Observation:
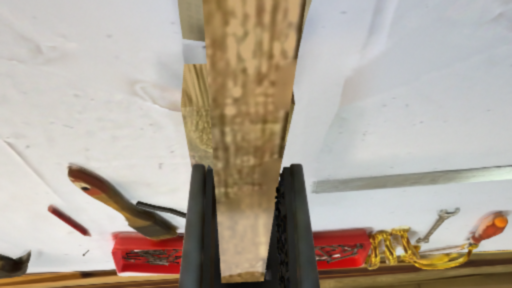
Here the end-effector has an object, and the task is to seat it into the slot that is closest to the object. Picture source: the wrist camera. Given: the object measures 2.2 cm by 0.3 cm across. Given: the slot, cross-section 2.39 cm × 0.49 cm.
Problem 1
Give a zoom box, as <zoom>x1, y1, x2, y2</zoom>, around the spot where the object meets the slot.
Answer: <zoom>200, 188, 300, 288</zoom>
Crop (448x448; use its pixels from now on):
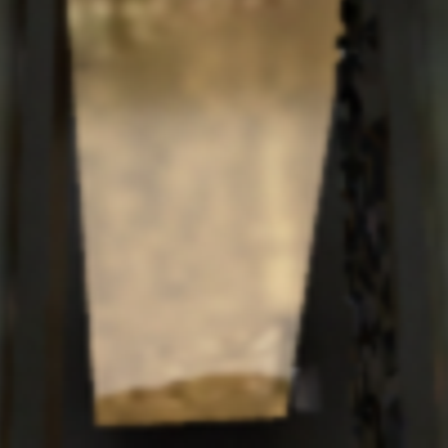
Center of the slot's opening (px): x=206, y=391
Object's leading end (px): x=190, y=408
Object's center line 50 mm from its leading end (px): x=198, y=209
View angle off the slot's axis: 14°
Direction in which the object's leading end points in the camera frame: [-0.04, 0.64, 0.76]
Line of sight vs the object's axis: 21°
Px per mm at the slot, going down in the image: 8.6
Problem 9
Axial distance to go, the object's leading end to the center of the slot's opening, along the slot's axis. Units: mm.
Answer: Unclear from nearly end-on: roughly 0 to 13 mm. A side view would help.
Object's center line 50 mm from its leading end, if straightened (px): x=198, y=274
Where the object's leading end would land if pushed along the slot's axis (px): x=190, y=413
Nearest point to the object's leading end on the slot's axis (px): x=206, y=387
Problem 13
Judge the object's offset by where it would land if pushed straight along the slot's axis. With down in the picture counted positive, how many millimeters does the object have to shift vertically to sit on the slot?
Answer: -2.5 mm
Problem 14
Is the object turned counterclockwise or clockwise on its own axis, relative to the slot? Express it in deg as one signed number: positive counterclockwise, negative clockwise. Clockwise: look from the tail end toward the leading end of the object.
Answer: 1
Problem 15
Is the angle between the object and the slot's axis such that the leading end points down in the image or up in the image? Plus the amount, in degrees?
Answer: Down, 7°
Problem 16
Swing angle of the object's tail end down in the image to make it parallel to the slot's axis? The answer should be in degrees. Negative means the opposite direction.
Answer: 7
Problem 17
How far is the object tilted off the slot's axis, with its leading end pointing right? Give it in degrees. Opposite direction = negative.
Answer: 0
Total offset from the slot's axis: 3.1 mm
